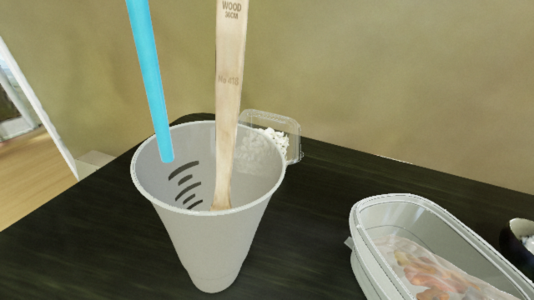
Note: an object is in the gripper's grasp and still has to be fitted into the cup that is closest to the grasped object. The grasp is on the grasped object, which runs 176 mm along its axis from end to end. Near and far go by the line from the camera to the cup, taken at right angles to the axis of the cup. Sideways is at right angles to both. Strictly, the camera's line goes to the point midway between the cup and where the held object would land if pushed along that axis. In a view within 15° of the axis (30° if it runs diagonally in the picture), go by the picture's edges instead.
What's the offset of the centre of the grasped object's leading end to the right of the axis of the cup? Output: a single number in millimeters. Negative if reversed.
-29.1
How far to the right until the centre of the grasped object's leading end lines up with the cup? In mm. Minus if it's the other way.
29.1
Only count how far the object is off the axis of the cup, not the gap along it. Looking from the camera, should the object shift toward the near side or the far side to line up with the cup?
Far side
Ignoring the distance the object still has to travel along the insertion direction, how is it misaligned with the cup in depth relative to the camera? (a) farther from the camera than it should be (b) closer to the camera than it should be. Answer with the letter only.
b
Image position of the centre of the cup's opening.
x=216, y=153
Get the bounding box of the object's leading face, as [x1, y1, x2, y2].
[161, 156, 174, 163]
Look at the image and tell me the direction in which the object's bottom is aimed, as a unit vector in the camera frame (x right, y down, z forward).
[-0.17, 0.79, 0.58]
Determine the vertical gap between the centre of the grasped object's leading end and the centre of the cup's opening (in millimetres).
1.8 mm
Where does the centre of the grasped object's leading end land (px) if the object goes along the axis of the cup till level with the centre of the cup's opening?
x=168, y=162
